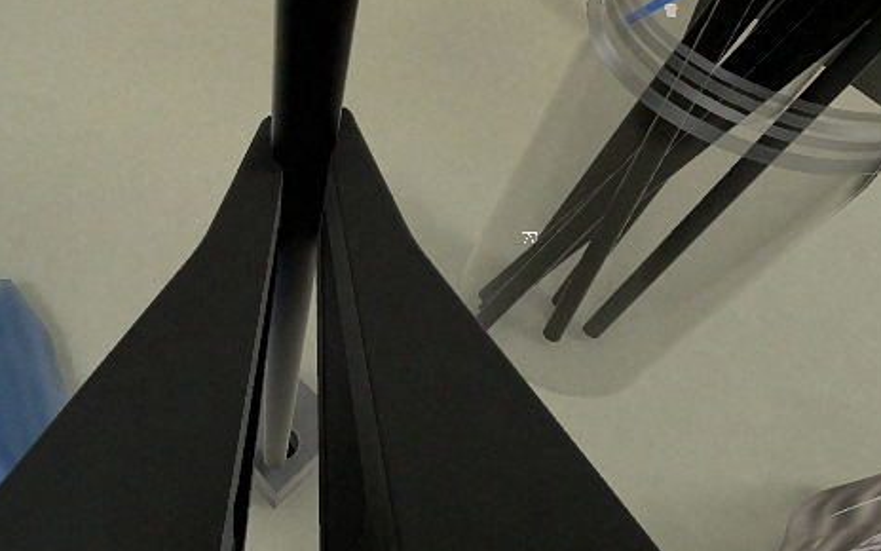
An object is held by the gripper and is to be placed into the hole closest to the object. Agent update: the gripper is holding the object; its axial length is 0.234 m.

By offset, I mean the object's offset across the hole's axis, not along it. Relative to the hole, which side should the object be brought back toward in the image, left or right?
Right
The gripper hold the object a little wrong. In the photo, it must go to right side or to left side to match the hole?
Right side
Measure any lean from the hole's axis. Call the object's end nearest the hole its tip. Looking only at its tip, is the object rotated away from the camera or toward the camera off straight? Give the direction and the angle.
Away from the camera, 5.9°
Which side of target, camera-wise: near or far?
Near.
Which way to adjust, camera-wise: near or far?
Far.
